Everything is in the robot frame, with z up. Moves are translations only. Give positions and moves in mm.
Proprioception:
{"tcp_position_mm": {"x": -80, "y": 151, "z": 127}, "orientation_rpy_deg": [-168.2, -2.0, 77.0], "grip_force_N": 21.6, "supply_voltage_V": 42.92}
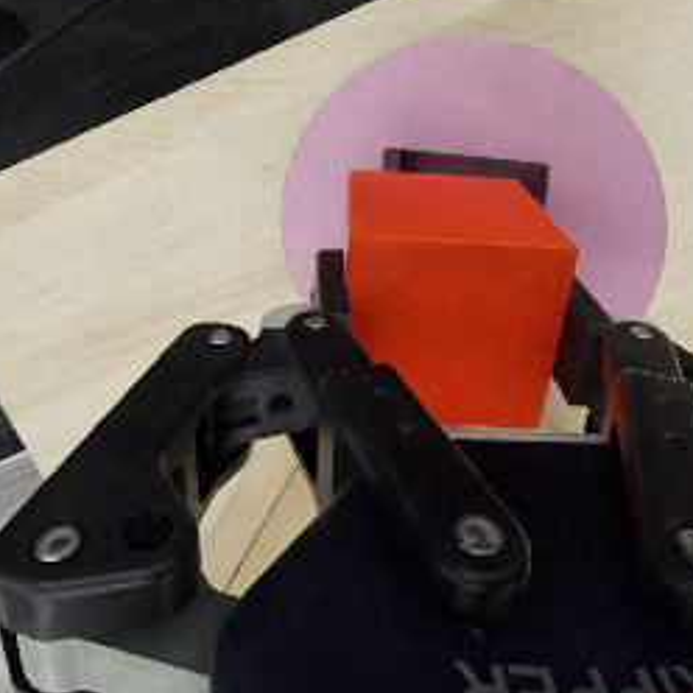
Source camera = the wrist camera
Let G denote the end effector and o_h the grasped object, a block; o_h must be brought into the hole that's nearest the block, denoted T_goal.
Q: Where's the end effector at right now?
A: {"x": -80, "y": 151, "z": 127}
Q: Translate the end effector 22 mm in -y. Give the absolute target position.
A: {"x": -80, "y": 129, "z": 127}
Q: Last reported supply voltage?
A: 42.92 V
